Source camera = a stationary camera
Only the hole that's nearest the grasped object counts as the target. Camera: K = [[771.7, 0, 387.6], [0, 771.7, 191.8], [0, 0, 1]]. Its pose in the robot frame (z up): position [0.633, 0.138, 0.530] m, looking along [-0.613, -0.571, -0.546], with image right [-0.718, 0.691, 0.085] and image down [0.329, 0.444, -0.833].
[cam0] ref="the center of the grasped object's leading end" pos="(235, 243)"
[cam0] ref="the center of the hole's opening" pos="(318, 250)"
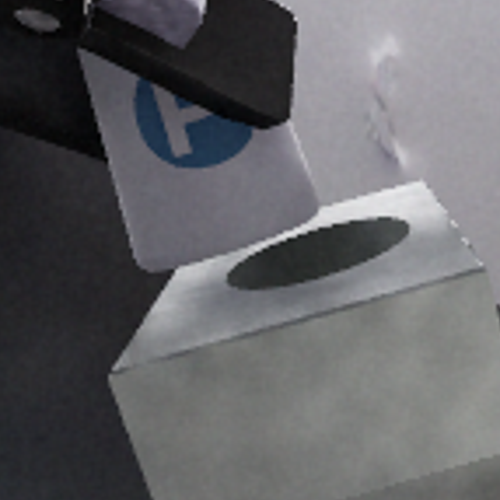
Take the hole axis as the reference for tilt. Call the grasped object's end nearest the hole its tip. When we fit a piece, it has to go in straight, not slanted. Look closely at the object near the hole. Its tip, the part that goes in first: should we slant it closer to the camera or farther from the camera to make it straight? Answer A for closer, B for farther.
B
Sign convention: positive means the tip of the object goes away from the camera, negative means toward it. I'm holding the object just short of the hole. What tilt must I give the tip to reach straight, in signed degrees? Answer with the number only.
7
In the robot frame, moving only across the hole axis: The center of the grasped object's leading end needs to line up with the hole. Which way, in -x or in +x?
-x
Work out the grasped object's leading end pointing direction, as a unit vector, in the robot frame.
[0.05, 0.58, -0.82]
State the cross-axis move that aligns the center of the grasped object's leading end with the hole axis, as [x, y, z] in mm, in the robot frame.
[-11.4, 7.7, 4.2]
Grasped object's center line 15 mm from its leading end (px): (209, 166)
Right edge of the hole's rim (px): (408, 221)
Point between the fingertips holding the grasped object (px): (213, 99)
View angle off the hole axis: 75°
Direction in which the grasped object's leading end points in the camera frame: [0.30, 0.95, 0.09]
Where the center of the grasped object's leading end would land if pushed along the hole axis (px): (243, 271)
